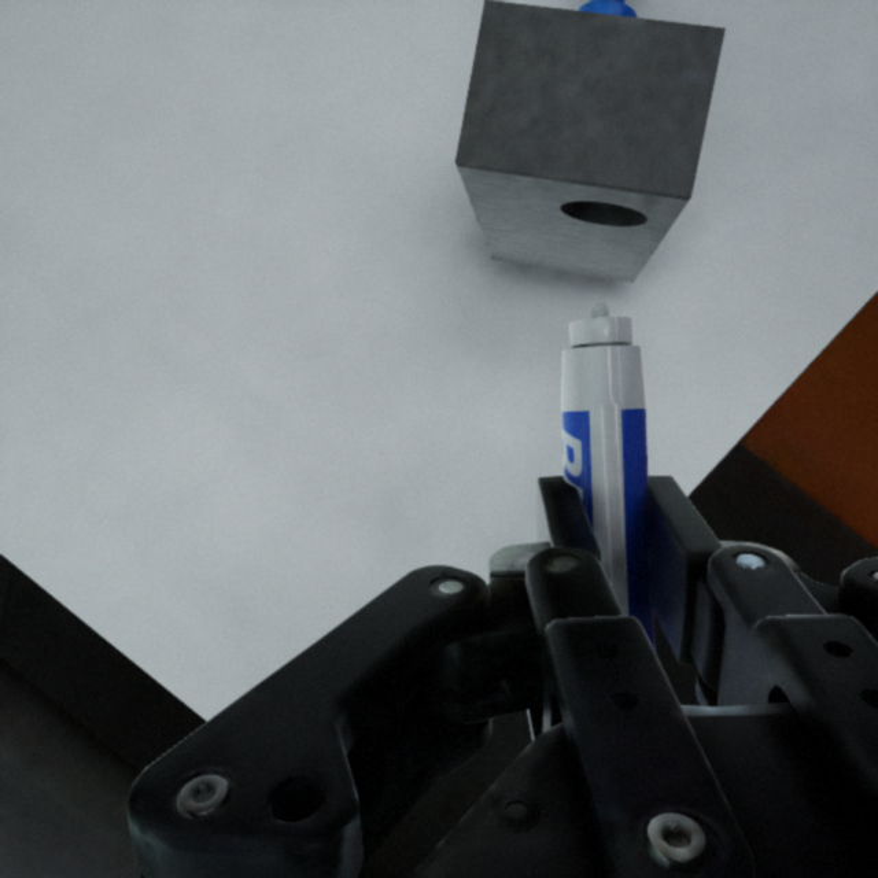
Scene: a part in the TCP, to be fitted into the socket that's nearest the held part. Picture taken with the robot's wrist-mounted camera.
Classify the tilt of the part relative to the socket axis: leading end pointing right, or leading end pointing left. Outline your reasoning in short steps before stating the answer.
Leading end at (599,302)
50 mm back along its center line: (608,545)
If it were straight, that would be at (553,540)
The difference has a component of 55.0 px right
At about 4.91 px/mm, that's 55.0 / 4.91 = 11.2 mm
Its tail end leans asin(11.2 / 50) = 13° that way, so its leading end points left
Answer: left

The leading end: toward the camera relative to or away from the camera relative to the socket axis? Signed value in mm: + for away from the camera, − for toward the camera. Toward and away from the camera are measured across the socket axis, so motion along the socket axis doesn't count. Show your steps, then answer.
Leading end at (599,302), socket at (603,214)
Gap along the axis ≈ 19.6 mm
Pushed straight in, it lands at (618,207)
Its miss has a component of 9.0 px toward the camera
Scale that way ≈ 1.24 px/mm
Offset = 9.0 / 1.24 = 7.3 mm
Answer: -7.3
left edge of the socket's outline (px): (560,208)
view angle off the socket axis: 76 deg
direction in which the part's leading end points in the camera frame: [-0.04, -1.00, -0.02]
